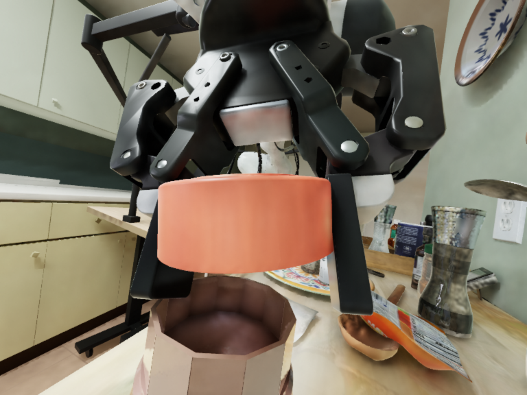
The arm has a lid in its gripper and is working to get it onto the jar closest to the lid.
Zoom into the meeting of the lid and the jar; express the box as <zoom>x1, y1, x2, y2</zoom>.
<zoom>120, 95, 420, 395</zoom>
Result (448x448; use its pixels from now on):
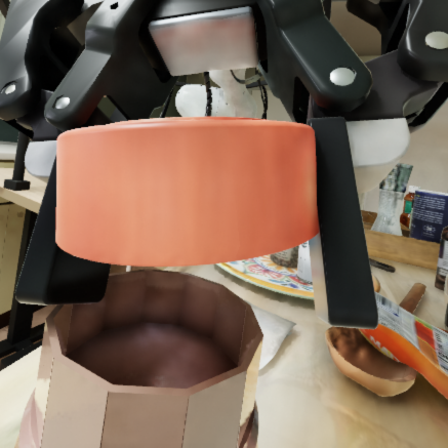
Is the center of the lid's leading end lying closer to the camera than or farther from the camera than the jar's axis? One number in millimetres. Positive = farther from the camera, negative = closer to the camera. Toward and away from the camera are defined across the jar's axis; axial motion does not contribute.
-4
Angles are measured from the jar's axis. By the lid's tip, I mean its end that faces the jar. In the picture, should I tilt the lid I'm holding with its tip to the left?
Yes
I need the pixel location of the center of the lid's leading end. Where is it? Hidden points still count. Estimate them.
[193, 220]
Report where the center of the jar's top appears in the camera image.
[161, 311]
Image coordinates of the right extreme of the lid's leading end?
[310, 213]
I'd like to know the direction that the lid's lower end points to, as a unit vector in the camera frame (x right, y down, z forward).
[0.04, 1.00, -0.01]
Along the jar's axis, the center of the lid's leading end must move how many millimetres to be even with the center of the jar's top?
24 mm
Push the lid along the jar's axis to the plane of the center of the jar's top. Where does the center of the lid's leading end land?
[178, 322]
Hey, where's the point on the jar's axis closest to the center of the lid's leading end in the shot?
[174, 213]
